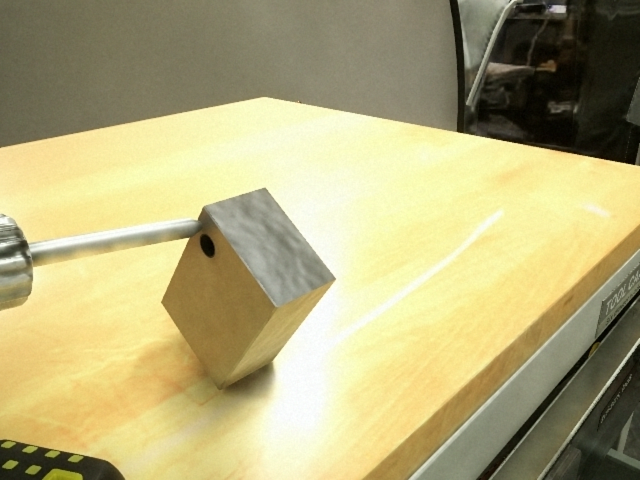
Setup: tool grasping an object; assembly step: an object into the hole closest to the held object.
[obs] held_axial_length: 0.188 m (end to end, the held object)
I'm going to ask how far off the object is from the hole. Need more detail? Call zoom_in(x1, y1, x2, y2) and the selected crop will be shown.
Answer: zoom_in(110, 140, 250, 280)
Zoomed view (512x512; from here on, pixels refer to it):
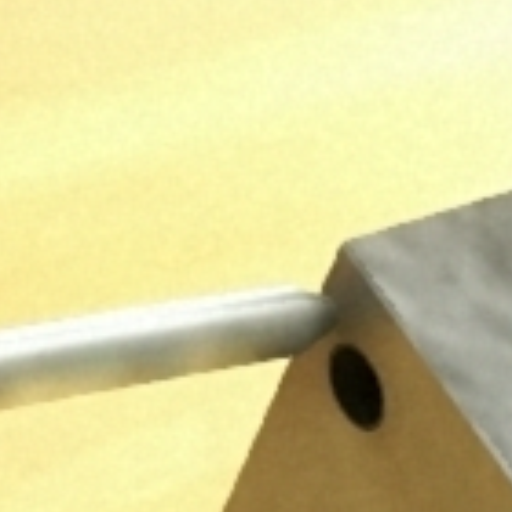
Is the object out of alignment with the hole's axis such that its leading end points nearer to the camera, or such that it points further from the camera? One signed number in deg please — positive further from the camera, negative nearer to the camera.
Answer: 4
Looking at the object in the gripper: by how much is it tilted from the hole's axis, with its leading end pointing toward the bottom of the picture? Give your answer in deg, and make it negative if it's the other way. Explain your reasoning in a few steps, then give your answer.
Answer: Leading end at [327, 313]
20 mm back along its center line: [125, 344]
If it were straight, that would be at [126, 380]
The difference has a component of 33.7 px toward the top of the picture
At about 12.32 px/mm, that's 33.7 / 12.32 = 2.7 mm
Its back end leans asin(2.7 / 20) = 8° that way, so its leading end points toward the bottom of the picture
Answer: 8
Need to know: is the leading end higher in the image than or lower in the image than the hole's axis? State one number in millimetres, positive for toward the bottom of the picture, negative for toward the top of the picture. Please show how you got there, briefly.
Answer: Leading end at [327, 313], hole at [356, 387]
Gap along the axis ≈ 0.4 mm
Pushed straight in, it lands at [331, 312]
Its miss has a component of 78.4 px toward the top of the picture
Scale that way ≈ 11.41 px/mm
Offset = 78.4 / 11.41 = 6.9 mm
Answer: -6.9
